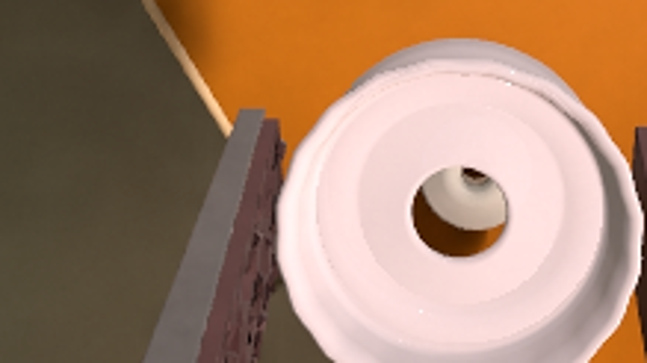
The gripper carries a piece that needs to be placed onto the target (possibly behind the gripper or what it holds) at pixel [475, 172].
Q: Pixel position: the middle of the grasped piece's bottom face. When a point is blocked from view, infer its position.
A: (460, 177)

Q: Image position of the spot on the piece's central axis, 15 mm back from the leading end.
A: (458, 215)

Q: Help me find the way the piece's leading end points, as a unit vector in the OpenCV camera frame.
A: [0.04, -0.14, 0.99]

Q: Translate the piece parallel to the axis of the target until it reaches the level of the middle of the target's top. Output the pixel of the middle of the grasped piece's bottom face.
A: (460, 172)

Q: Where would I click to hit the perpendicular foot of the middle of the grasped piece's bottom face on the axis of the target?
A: (475, 177)

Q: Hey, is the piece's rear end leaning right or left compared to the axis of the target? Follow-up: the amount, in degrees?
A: 0 degrees

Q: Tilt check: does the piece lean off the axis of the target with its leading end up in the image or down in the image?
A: up
